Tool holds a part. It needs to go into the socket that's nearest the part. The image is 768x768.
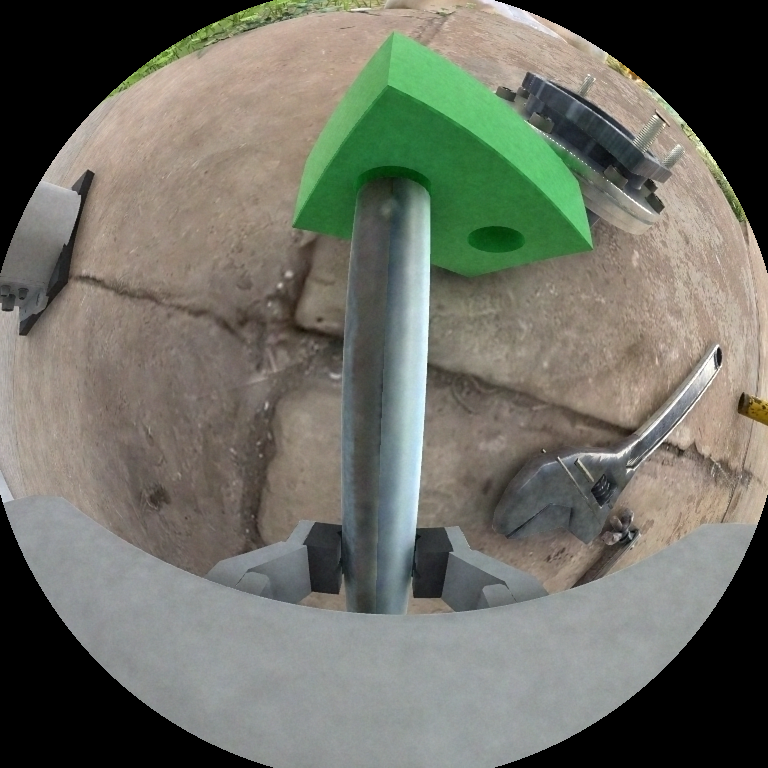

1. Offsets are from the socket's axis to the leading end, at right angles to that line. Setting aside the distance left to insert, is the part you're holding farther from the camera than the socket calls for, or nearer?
Farther

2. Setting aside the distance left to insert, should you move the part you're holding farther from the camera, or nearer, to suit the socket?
Nearer

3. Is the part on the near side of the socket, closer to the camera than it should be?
No
